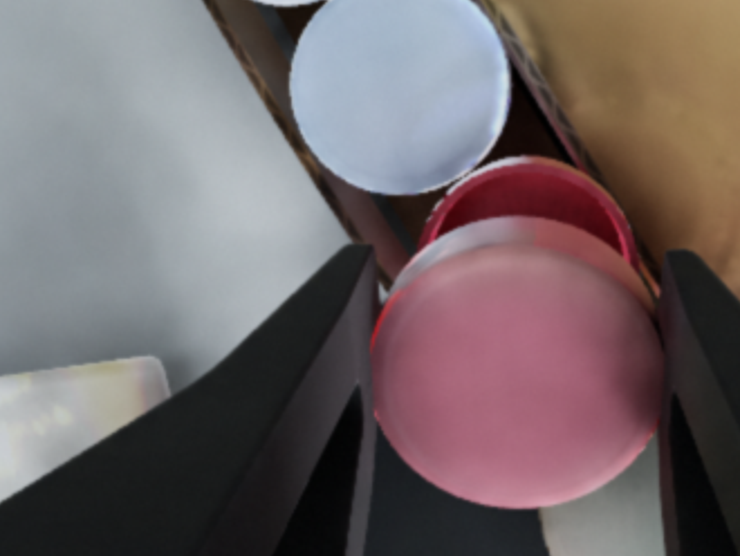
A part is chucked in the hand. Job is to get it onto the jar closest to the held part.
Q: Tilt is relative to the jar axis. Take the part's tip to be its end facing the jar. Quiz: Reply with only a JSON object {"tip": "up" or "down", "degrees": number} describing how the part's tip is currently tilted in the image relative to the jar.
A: {"tip": "up", "degrees": 14.3}
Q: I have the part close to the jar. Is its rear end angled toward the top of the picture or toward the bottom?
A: Bottom
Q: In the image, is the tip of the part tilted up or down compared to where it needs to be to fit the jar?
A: up
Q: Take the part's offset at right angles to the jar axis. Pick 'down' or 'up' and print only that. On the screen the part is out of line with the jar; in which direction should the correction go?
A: up
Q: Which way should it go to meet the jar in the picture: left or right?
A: Right
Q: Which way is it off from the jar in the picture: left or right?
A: Left
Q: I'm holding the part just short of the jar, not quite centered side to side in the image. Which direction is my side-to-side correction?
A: Rightward.
